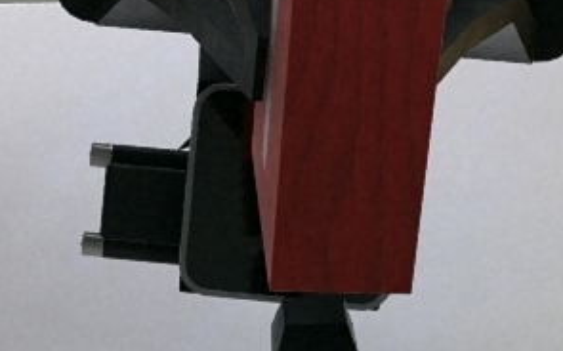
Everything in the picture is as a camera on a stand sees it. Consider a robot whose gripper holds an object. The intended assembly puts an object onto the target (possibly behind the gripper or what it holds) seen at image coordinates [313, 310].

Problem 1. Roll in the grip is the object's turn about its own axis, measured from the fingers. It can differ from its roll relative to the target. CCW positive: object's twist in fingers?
+5°
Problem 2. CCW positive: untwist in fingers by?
-5°
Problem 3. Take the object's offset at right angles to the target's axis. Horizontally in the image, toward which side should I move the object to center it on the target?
The left.
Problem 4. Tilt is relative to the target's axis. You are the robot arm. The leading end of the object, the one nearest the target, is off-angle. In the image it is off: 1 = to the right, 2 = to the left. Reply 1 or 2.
2
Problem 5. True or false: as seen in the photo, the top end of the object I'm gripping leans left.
False
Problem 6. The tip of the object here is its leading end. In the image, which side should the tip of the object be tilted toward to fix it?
Right
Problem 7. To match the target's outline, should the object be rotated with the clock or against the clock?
with
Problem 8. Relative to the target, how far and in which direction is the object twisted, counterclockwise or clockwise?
It's twisted 7° counterclockwise.
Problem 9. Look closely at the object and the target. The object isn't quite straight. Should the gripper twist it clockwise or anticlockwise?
clockwise
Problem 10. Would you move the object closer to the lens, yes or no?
Yes
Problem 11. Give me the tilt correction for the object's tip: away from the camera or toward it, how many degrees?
Toward the camera, 7°
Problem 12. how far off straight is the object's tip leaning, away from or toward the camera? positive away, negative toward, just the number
+7°
